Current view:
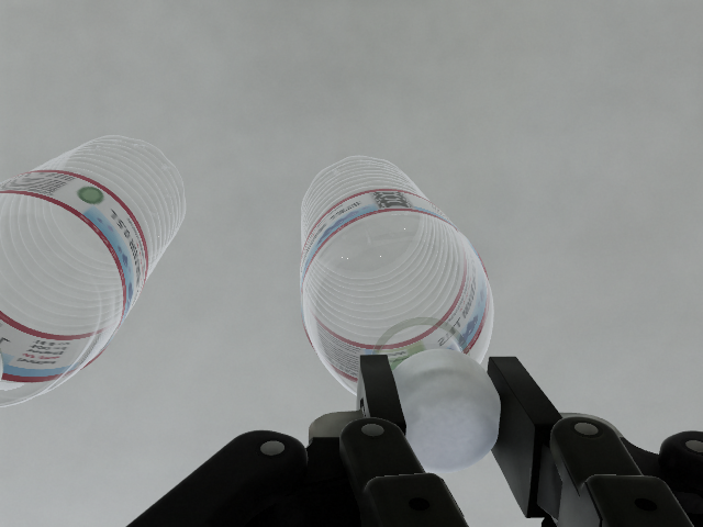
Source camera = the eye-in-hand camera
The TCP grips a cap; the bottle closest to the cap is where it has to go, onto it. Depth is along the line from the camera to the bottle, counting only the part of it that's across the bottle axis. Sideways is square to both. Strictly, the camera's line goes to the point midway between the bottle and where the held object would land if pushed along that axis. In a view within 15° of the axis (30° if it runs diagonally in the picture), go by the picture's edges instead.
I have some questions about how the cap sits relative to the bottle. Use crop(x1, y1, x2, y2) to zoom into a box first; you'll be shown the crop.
crop(350, 300, 510, 460)
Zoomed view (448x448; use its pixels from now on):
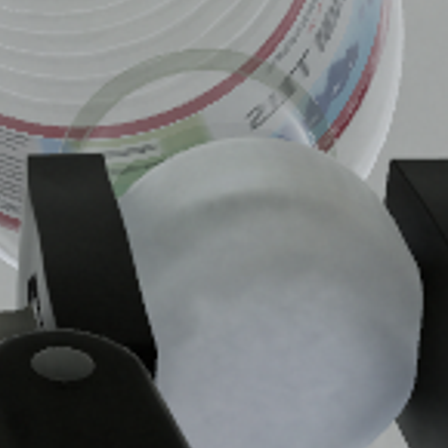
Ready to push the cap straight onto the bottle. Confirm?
Not yet. Swing the cap's tail end 5 degrees to the far side, pivoting on its leading end. Move the cap 1.9 mm to the near side. Then push it straight on.
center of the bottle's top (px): [217, 233]
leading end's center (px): [244, 284]
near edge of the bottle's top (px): [175, 131]
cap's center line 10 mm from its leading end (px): [265, 336]
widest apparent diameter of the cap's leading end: 322 px
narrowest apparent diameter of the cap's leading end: 290 px
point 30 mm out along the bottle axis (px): [294, 422]
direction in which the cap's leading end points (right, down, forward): [-0.05, -0.24, 0.97]
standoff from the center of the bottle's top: 6.5 mm
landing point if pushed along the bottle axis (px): [229, 249]
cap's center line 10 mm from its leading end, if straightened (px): [268, 345]
